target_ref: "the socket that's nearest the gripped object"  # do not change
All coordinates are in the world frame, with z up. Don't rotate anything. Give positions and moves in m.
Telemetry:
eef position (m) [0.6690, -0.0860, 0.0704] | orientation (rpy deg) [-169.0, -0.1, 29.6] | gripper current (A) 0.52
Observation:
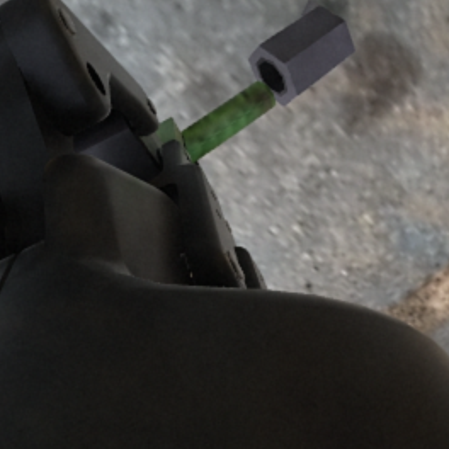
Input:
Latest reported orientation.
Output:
[-169.0, -0.1, 29.6]
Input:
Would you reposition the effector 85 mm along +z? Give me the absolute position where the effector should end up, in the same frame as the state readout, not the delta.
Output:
[0.6690, -0.0860, 0.1554]
